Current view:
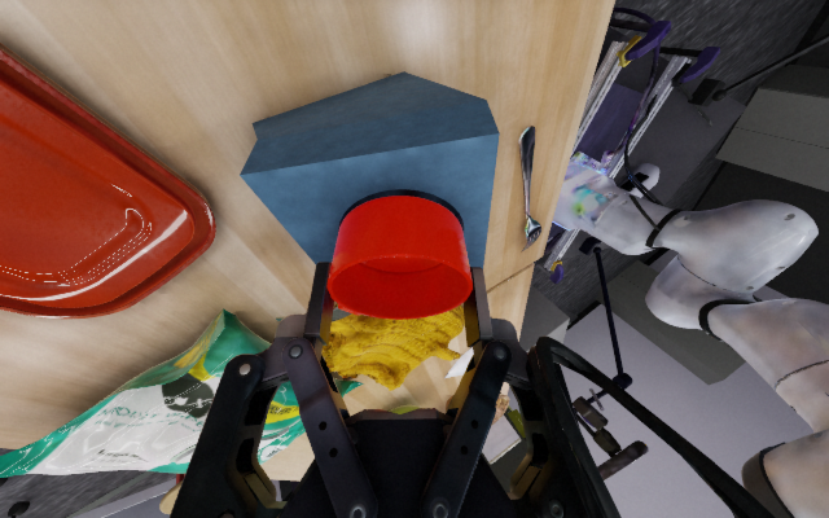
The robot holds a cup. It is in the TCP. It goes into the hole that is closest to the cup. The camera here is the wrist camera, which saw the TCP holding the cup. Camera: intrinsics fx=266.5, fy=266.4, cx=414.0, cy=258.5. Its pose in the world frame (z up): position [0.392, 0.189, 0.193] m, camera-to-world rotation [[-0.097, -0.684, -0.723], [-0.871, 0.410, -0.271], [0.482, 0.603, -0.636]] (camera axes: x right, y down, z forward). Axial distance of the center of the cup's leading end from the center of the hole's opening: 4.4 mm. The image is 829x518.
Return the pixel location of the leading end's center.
[401, 238]

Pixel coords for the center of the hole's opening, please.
[402, 237]

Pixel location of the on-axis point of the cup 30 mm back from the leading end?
[401, 284]

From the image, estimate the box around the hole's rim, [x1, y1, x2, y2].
[339, 189, 464, 269]

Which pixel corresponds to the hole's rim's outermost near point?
[401, 189]

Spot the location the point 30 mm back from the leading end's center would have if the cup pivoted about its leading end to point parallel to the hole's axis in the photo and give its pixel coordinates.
[402, 284]

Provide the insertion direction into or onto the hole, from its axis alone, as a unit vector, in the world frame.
[0.16, -0.46, -0.87]

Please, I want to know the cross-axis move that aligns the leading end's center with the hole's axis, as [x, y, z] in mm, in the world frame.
[-4.0, -0.2, -0.6]

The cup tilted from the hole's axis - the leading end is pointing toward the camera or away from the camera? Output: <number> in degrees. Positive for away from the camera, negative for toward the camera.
-1.0

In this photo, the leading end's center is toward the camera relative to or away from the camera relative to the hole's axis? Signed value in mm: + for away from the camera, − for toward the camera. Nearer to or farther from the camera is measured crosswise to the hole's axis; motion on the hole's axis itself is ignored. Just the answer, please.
-4.1

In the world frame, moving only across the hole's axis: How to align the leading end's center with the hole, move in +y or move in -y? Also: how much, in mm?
-y, 0.2 mm

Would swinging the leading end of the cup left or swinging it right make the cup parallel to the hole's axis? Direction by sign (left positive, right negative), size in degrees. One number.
0.9

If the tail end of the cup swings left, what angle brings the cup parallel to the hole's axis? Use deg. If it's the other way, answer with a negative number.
-0.9

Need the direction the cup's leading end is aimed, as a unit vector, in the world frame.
[0.18, -0.47, -0.86]
